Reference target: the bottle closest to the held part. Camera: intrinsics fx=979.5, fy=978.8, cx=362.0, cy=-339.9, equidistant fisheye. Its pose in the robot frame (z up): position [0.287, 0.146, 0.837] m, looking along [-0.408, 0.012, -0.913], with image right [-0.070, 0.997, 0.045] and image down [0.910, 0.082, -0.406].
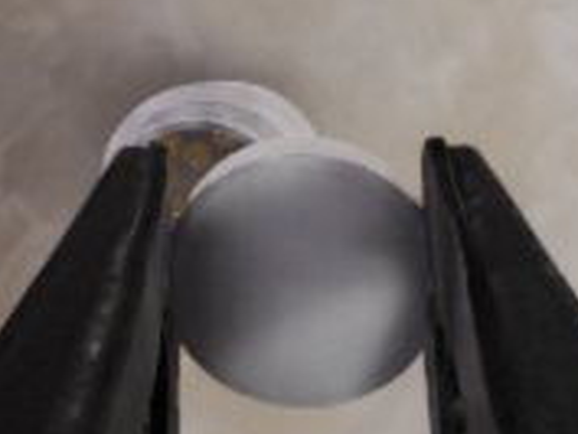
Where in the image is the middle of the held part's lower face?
(303, 256)
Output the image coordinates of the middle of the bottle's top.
(196, 207)
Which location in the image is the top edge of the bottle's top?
(197, 119)
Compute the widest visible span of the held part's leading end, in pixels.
258
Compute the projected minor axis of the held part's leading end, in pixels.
232
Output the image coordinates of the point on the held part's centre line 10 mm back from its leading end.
(303, 280)
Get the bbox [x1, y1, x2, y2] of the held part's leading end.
[174, 136, 431, 369]
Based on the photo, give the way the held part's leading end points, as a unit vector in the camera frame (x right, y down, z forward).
[-0.06, 0.34, 0.94]
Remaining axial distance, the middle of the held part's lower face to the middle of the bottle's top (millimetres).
Can't tell exactly from nearly end-on: about 11 to 25 mm. A side view would settle it.
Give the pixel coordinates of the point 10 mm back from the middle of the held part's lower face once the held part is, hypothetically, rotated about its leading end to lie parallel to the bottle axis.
(301, 273)
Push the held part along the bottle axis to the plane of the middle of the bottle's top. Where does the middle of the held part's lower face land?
(305, 228)
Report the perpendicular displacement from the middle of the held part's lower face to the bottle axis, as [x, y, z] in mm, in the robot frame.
[-1.3, -14.4, 0.0]
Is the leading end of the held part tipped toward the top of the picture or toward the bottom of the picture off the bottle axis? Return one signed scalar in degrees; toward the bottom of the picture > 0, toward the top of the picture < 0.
-4
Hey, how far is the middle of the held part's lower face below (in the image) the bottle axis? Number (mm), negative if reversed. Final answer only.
+2
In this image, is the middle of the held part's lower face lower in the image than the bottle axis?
yes
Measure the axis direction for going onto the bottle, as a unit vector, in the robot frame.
[0.00, 0.00, -1.00]
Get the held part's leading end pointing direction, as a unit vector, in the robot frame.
[-0.07, -0.02, -1.00]
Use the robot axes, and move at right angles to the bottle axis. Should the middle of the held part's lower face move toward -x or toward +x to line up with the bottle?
-x
